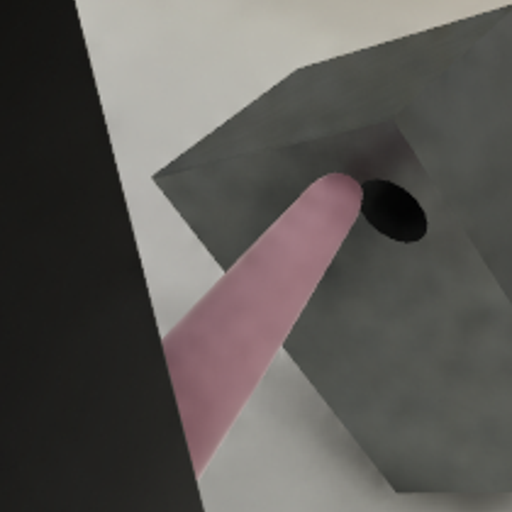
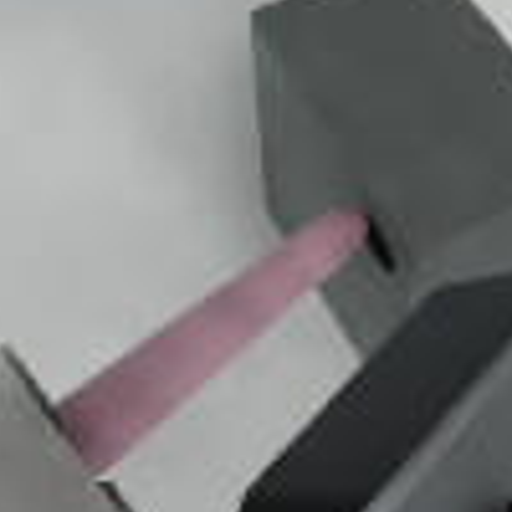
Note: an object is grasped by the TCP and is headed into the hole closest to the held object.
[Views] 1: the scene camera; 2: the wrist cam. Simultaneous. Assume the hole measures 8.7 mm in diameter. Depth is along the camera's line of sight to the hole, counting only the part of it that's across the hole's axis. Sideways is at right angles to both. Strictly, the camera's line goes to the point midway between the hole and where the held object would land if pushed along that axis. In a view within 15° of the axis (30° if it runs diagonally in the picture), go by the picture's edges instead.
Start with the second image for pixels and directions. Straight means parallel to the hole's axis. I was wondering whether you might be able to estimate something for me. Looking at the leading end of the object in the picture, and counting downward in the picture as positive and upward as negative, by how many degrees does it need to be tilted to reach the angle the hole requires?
+11.0°

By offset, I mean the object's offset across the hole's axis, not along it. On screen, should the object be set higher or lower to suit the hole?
lower

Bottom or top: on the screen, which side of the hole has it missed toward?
top

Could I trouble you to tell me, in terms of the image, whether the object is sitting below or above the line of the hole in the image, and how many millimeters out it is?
Above, 3.9 mm

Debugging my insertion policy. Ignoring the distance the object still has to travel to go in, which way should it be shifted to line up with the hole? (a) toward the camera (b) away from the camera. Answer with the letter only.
b
